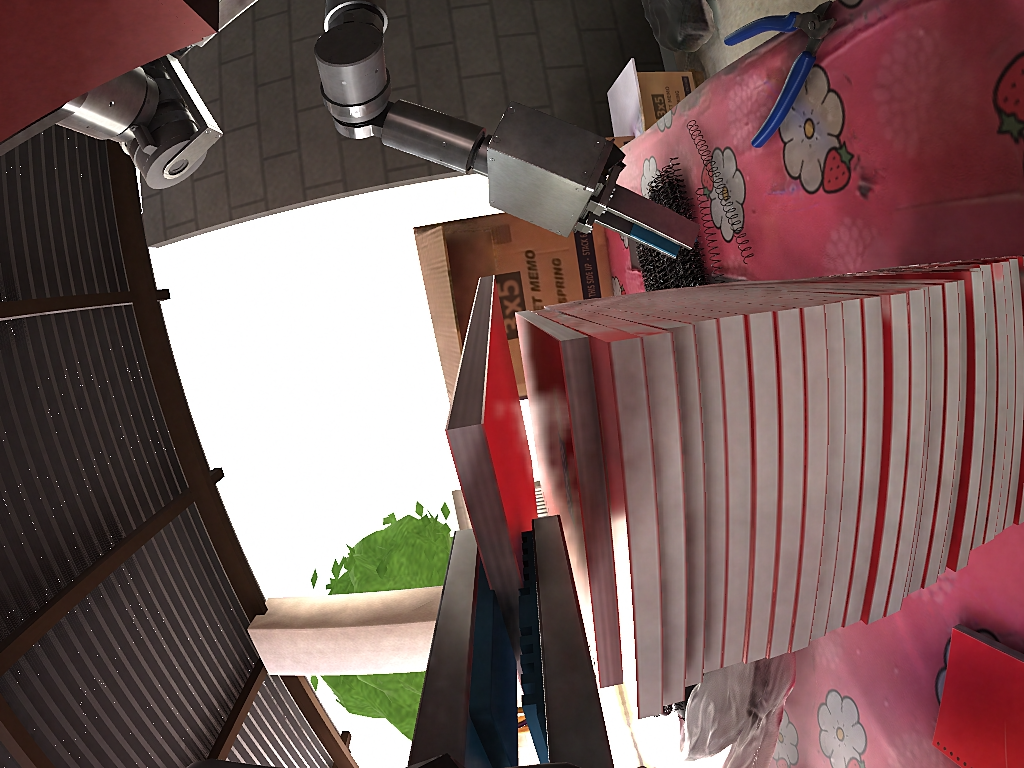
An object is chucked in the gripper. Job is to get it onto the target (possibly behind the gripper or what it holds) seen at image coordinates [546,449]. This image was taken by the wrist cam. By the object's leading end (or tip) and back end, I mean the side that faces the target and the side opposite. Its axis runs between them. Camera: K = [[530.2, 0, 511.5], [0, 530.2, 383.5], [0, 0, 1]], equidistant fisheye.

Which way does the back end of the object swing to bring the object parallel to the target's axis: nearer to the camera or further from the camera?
nearer
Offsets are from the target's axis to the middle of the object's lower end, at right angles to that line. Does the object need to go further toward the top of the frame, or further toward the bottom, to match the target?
Further toward the bottom
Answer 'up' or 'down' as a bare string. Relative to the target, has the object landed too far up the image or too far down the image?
up
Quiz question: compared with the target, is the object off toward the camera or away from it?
Toward it
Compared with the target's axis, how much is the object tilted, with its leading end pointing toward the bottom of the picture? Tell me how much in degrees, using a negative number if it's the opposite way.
-0.9
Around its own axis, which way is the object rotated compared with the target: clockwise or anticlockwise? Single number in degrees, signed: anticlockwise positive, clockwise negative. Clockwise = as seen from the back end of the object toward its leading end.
-10.6
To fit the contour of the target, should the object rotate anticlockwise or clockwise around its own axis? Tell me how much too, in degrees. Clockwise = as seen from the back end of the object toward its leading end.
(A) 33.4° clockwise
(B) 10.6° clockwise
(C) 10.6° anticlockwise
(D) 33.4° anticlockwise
C
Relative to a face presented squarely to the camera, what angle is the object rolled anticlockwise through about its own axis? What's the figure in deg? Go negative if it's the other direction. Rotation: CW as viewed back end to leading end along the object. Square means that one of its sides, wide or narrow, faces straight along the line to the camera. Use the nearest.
-28.3
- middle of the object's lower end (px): x=519, y=451
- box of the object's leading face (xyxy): [483, 275, 559, 727]
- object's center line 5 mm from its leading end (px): x=502, y=454
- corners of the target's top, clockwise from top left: x=514, y=311, x=558, y=339, x=599, y=691, x=541, y=492
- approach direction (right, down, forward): [0.99, -0.16, 0.03]
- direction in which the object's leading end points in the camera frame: [0.98, -0.18, -0.05]
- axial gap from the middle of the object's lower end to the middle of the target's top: 8.5 mm
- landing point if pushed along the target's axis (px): x=549, y=446
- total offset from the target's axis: 14.0 mm
